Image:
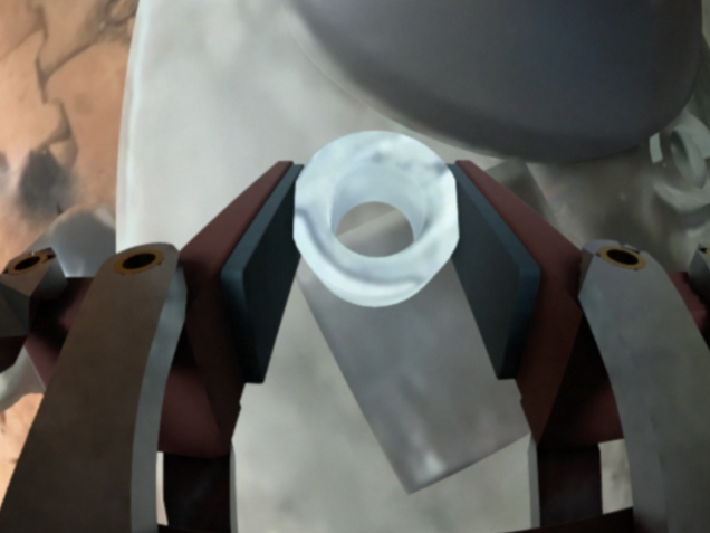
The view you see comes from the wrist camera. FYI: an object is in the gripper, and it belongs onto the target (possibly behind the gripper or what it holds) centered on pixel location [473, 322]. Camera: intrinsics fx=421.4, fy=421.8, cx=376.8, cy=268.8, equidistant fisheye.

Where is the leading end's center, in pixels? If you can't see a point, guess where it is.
(374, 238)
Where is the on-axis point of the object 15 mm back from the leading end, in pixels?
(375, 223)
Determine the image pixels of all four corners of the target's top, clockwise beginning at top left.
(286, 259), (526, 151), (626, 371), (404, 499)
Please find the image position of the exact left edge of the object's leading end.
(306, 238)
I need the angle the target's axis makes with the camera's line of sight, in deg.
15
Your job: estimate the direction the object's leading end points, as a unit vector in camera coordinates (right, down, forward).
[-0.02, 0.17, 0.98]
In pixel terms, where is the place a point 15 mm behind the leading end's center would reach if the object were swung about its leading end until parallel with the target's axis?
(376, 227)
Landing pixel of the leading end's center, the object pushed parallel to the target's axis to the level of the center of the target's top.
(373, 244)
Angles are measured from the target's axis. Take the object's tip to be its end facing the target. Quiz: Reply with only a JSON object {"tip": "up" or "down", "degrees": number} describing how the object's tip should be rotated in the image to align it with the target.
{"tip": "up", "degrees": 4}
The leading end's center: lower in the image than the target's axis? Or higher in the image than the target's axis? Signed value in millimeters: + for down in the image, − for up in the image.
-24
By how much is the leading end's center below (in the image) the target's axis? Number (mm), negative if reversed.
-24
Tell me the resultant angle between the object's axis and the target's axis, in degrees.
4
